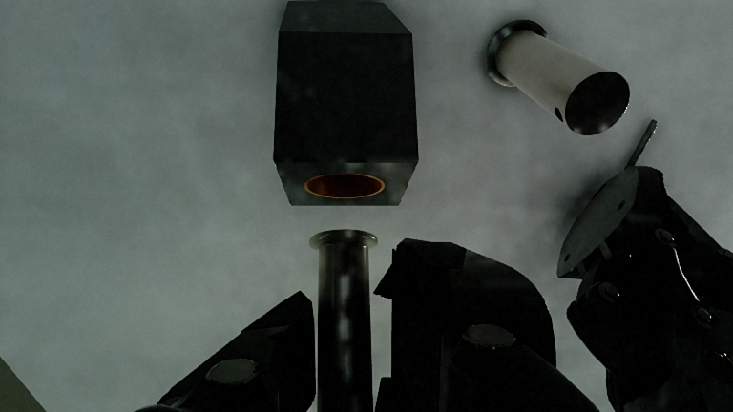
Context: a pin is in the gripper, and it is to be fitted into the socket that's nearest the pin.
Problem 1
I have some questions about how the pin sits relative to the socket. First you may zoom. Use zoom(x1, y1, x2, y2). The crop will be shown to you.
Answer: zoom(150, 12, 550, 412)
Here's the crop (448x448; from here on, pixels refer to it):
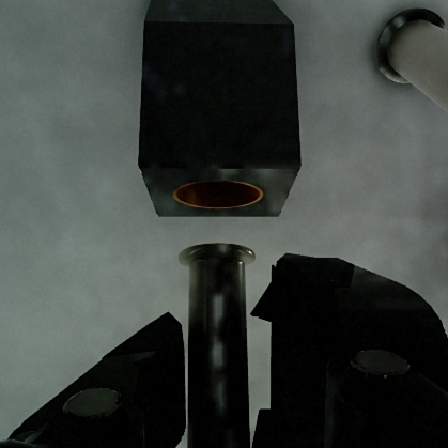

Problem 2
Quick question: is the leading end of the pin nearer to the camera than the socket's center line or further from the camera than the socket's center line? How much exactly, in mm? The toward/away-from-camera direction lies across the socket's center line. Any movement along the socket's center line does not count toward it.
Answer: 1.7 mm nearer

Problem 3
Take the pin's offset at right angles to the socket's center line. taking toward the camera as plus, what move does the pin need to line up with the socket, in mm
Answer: -1.7 mm

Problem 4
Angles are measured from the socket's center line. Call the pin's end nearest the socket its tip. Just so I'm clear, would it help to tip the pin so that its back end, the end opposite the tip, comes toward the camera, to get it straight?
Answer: No

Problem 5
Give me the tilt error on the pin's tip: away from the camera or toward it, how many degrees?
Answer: Away from the camera, 4°

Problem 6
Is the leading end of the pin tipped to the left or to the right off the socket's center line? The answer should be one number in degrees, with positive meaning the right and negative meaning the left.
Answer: 0
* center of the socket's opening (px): (218, 195)
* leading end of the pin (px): (216, 252)
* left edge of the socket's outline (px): (176, 195)
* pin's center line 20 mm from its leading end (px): (217, 335)
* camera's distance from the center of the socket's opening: 13.2 cm
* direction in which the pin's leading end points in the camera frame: [-0.03, -0.94, 0.33]
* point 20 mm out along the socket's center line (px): (218, 272)
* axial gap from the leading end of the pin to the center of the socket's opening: 15.4 mm
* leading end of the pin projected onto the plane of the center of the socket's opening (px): (216, 193)
